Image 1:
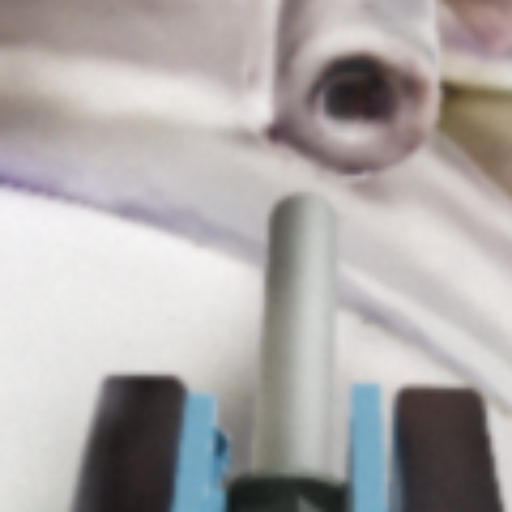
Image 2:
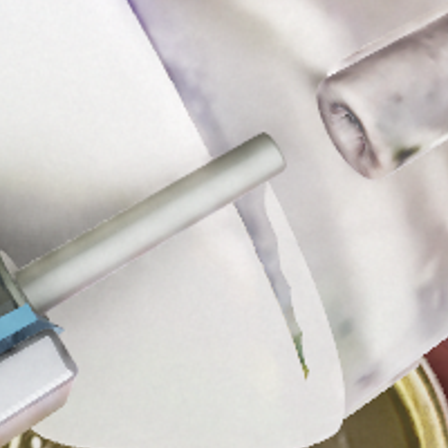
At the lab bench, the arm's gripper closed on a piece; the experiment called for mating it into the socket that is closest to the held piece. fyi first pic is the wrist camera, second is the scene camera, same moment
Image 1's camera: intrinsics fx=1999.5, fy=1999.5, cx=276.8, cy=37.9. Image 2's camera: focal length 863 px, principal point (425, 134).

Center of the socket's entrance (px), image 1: (355, 106)
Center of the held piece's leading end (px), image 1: (304, 215)
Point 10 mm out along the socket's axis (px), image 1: (353, 169)
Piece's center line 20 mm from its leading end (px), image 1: (296, 383)
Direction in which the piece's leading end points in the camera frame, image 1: [0.04, -0.58, 0.81]
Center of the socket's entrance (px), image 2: (348, 131)
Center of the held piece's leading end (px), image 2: (276, 149)
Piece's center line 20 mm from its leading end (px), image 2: (137, 230)
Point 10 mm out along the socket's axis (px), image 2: (281, 168)
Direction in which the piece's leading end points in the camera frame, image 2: [0.80, -0.49, 0.35]
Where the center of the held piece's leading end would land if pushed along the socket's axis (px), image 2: (321, 125)
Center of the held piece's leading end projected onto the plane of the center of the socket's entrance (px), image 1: (307, 169)
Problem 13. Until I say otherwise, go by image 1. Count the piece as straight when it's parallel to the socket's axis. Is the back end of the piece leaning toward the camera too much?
No
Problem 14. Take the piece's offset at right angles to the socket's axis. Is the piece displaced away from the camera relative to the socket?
Yes
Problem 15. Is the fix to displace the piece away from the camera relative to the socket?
No
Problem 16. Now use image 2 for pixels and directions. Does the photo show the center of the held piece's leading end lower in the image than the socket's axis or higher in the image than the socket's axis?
Higher
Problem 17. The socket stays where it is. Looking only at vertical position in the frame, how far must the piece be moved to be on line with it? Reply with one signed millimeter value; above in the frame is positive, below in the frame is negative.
-2 mm
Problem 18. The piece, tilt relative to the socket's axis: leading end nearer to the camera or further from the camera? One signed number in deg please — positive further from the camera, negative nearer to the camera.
-5.6
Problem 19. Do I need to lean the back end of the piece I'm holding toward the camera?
Yes.
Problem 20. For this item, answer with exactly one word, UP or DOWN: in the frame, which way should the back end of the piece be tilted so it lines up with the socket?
UP
